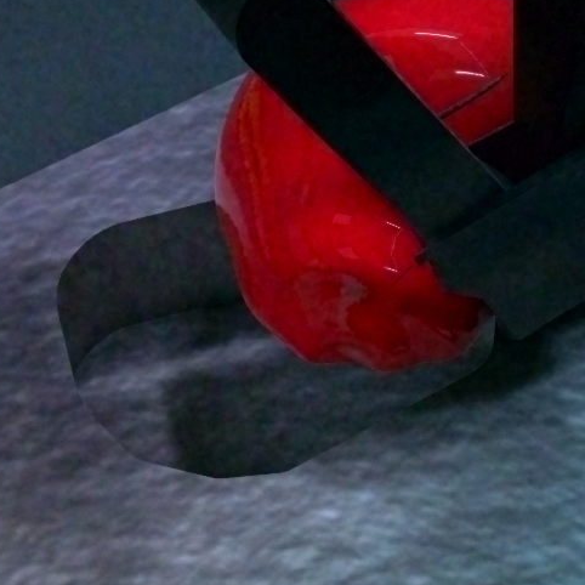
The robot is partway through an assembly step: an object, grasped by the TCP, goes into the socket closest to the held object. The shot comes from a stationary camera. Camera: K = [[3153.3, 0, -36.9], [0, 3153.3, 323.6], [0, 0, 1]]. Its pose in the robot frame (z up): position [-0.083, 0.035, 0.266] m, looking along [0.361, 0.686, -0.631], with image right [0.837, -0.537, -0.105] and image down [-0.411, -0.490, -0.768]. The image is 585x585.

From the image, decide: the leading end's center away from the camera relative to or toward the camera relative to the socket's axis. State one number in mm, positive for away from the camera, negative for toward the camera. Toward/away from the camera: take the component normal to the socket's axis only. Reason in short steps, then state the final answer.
Leading end at (433, 220), socket at (271, 321)
Gap along the axis ≈ 9.8 mm
Pushed straight in, it lands at (434, 283)
Its miss has a component of 31.6 px away from the camera
Scale that way ≈ 5.22 px/mm
Offset = 31.6 / 5.22 = 6.1 mm
=> +6.1

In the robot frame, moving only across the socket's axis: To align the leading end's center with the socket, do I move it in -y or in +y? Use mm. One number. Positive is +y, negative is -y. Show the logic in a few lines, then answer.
Move right ≈ -19.8 mm, along [0.80, -0.60, 0.00]
Move away from the camera ≈ -6.0 mm, along [0.60, 0.80, 0.00]
y: -19.8 × -0.6 + -6.0 × 0.8 = 7.1 mm
=> +7.1

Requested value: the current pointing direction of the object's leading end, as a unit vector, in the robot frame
[0.11, -0.08, -0.99]

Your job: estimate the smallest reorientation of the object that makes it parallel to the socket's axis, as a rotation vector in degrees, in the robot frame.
[4, 6, 0]

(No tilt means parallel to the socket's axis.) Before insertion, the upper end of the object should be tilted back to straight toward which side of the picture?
Right

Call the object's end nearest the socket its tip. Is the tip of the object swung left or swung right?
It's swung right.
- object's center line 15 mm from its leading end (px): (415, 120)
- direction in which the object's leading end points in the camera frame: [0.23, 0.76, 0.61]
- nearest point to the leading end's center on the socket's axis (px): (267, 257)
